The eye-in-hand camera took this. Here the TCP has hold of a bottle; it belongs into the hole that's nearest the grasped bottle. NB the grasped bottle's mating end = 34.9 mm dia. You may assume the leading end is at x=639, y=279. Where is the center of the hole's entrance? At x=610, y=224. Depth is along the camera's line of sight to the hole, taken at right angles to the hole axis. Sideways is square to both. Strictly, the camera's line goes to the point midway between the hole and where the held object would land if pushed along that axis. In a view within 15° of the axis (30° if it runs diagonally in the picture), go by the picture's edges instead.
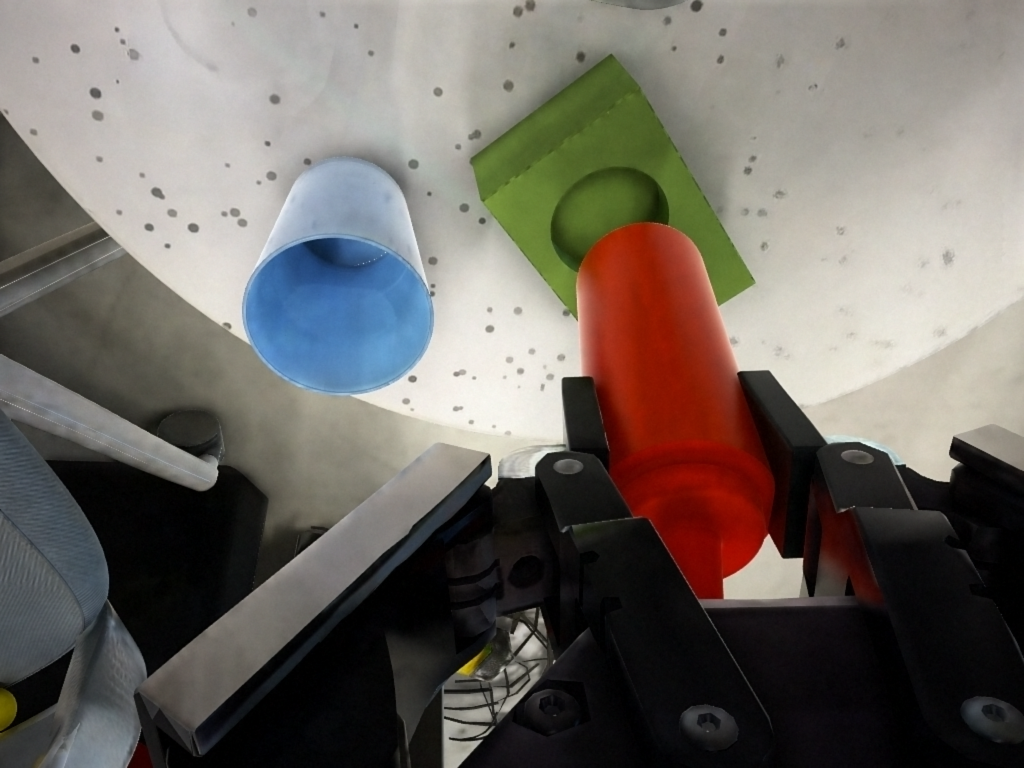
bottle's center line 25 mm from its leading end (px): x=655, y=327
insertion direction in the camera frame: [-0.13, -0.59, 0.80]
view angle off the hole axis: 29°
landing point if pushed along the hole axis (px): x=614, y=231
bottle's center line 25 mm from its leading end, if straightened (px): x=665, y=329
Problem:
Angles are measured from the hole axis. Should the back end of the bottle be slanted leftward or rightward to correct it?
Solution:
It should be slanted rightward.
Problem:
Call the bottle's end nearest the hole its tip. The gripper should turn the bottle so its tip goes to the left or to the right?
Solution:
So the tip goes to the left.
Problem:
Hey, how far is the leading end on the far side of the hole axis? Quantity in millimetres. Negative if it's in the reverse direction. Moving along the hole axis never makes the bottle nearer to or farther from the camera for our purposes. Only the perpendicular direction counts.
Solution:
3
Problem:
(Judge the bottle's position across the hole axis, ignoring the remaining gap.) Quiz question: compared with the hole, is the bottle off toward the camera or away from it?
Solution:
Away from it
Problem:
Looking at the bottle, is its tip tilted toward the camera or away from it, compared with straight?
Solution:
away
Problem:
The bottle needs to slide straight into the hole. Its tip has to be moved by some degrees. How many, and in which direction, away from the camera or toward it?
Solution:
4 degrees, toward the camera.
